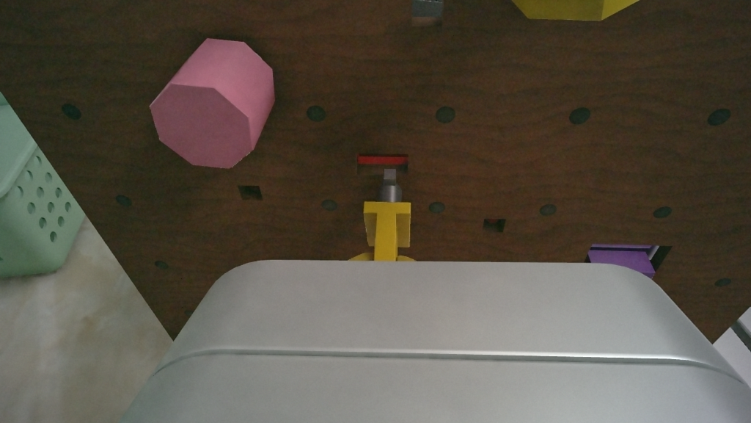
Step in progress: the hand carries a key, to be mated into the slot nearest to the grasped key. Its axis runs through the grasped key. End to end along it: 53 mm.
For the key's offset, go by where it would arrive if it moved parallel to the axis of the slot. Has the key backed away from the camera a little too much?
Yes
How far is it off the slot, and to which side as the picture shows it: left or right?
3 mm to the right
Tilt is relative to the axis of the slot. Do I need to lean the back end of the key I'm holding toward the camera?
Yes.
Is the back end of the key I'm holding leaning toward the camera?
No.
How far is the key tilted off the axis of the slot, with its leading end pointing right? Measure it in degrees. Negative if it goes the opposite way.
-1
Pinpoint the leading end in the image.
(390, 181)
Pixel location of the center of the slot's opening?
(381, 164)
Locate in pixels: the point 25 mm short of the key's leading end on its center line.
(387, 249)
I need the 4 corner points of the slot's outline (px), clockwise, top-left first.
(354, 153), (408, 154), (408, 174), (355, 173)
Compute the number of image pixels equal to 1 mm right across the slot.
2.9
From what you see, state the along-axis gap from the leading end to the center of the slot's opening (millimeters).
4 mm
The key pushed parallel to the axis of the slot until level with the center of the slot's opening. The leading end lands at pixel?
(390, 173)
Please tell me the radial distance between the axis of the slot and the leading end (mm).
5 mm
